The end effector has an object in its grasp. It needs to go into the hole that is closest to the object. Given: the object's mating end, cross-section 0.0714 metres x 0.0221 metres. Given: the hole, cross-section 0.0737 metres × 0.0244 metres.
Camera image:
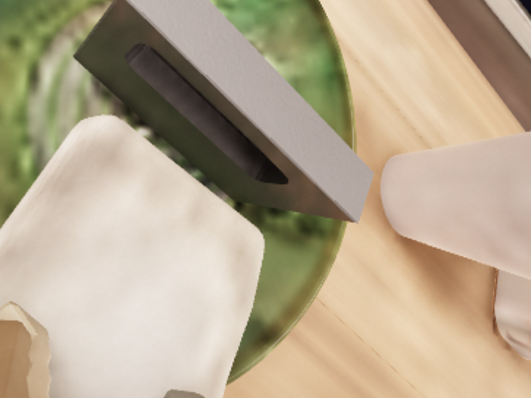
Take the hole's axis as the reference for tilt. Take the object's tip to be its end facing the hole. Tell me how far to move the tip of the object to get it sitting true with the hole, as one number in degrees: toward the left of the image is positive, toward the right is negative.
-6°

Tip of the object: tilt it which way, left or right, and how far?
6° to the right

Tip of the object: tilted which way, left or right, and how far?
6° to the left

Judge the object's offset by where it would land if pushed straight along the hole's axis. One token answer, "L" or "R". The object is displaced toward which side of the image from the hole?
R

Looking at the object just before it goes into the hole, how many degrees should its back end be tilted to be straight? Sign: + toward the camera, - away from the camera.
-2°

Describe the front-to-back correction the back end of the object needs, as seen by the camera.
Leaning away from the camera

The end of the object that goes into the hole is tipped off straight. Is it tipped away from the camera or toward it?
away

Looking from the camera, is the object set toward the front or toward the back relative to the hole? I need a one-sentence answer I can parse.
It is set toward the front.
